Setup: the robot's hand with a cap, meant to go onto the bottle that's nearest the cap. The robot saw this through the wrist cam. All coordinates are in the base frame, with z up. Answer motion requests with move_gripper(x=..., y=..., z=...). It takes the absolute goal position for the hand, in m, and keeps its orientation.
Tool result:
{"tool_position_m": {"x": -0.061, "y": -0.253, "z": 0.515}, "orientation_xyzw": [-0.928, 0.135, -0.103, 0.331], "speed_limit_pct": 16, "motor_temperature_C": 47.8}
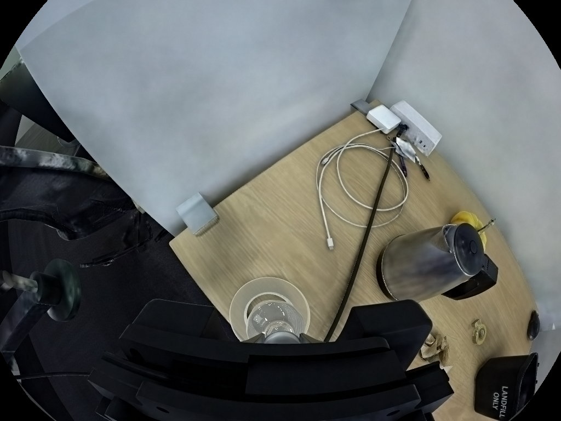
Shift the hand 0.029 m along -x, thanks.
move_gripper(x=-0.090, y=-0.253, z=0.515)

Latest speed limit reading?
16%
